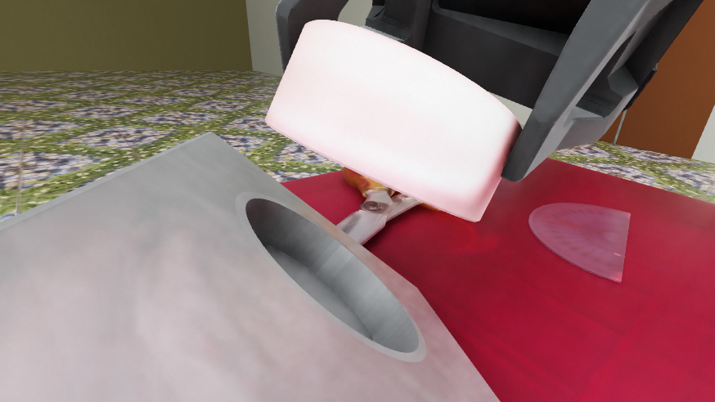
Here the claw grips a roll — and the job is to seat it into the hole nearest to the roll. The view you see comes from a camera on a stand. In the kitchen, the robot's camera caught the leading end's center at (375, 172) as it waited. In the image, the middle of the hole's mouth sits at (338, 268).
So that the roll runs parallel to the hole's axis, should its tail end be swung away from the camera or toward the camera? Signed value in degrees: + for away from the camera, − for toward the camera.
+5

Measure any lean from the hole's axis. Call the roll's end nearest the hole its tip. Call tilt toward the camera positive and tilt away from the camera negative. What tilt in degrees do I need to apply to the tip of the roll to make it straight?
+5°

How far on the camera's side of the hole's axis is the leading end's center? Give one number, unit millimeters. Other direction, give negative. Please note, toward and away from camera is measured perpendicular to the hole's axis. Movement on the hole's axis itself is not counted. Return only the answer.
+5.7

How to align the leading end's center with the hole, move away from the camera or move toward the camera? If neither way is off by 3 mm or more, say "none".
Away

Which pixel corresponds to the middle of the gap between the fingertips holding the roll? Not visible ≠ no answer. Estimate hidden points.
(393, 96)

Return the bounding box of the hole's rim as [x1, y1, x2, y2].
[245, 198, 418, 352]

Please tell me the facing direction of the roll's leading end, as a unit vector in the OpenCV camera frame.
[-0.43, 0.90, 0.10]

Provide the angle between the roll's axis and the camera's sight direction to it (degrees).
87°

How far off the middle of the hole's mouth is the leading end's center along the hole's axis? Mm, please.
20.8 mm

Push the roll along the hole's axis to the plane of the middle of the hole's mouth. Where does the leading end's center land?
(306, 250)
